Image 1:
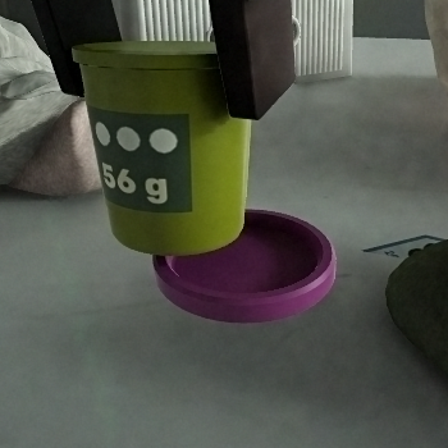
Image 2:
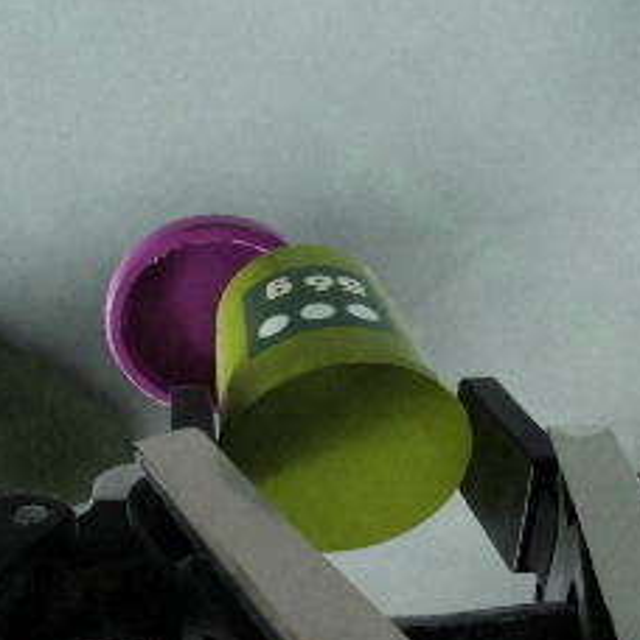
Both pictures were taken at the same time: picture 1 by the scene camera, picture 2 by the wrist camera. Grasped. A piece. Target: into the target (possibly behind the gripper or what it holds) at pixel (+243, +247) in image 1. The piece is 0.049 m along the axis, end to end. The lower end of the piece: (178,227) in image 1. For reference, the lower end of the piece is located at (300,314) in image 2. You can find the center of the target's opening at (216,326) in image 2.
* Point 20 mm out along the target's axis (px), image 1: (242,180)
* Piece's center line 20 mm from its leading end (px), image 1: (176,159)
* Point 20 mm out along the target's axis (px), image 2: (219,374)
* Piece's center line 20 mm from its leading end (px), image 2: (313,368)
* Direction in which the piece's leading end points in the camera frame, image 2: [-0.09, -0.54, 0.83]
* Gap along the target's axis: 3.7 mm
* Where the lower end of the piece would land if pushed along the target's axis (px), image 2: (298,306)
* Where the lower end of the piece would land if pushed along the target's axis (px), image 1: (178,239)

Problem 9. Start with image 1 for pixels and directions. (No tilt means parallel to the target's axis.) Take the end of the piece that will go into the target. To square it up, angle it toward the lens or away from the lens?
Away from the lens

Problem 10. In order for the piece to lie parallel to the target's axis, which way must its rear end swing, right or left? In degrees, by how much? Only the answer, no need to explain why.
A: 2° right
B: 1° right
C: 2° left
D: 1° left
C

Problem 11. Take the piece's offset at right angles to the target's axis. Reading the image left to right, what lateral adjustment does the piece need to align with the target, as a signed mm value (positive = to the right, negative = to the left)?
+18.0 mm

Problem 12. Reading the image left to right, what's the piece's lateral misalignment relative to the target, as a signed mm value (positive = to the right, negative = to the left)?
-18.0 mm

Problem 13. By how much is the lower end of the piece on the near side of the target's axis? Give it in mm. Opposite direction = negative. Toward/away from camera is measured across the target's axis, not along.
-6.3

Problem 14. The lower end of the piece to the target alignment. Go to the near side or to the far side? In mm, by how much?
6.3 mm to the near side

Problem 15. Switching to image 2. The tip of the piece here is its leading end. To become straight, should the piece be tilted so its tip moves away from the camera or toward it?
It should be tilted so its tip moves away from the camera.

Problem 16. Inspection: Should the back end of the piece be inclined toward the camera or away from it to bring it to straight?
The back end should be inclined 5° toward the camera.
